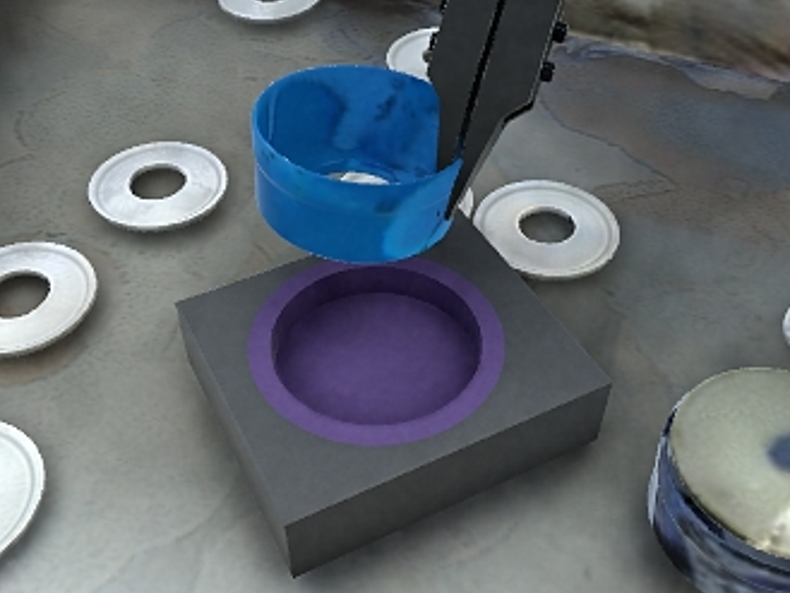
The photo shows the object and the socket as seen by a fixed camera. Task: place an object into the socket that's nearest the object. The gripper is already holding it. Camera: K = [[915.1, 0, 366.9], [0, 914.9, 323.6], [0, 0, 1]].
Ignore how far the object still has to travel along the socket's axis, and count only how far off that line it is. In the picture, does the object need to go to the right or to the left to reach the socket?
It needs to go to the right.

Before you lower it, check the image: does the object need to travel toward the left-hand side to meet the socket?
No

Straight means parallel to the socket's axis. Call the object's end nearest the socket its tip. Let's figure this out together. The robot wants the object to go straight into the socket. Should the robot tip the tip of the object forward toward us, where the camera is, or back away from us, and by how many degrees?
Back away from us, 3 degrees.

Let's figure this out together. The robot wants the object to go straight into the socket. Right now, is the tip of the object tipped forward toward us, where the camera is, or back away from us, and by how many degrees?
Forward toward us, 3 degrees.

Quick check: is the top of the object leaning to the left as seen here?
No.

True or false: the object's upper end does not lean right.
false

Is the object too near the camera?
No

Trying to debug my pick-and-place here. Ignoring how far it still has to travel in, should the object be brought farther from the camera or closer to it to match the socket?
Closer
